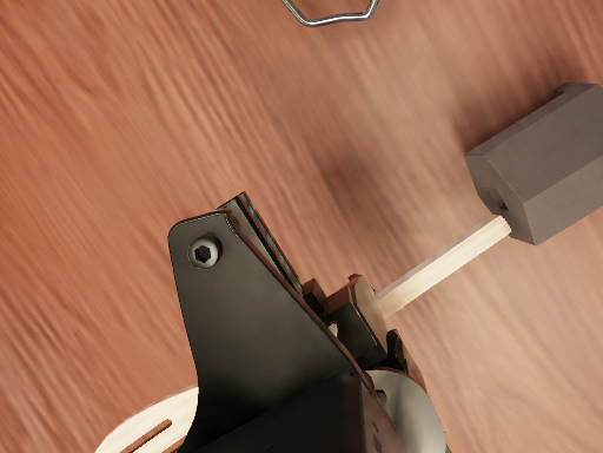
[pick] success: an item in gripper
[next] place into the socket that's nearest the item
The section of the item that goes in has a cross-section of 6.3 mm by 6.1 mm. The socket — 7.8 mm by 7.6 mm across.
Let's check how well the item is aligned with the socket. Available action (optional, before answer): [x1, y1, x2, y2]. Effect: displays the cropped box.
[410, 140, 570, 300]
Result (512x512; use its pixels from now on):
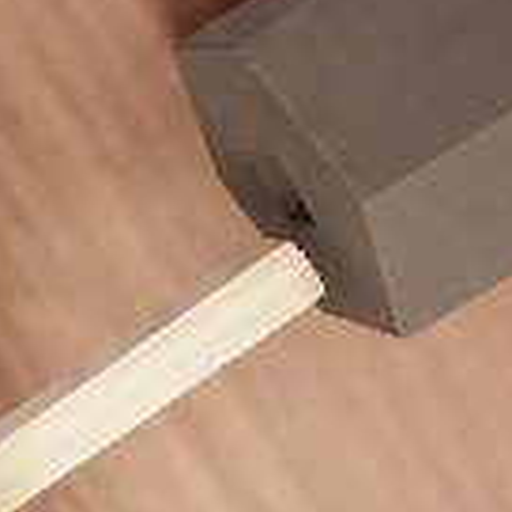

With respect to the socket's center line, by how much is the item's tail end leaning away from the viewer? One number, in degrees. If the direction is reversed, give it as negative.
-6

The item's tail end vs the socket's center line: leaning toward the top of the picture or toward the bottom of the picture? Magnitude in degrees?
Down, 3°

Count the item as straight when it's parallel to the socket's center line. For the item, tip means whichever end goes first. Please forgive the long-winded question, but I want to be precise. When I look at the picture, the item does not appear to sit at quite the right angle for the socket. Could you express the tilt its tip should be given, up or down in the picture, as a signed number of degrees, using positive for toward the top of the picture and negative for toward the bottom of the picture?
-3°
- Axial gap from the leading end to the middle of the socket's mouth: 2.8 mm
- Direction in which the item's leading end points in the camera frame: [0.83, -0.56, 0.08]
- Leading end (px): (297, 262)

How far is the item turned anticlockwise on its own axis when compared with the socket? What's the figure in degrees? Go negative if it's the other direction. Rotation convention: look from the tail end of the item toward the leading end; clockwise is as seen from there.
0
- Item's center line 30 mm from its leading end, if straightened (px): (25, 429)
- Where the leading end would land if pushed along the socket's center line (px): (322, 246)
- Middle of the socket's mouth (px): (281, 188)
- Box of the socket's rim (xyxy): [246, 152, 317, 227]
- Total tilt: 7°
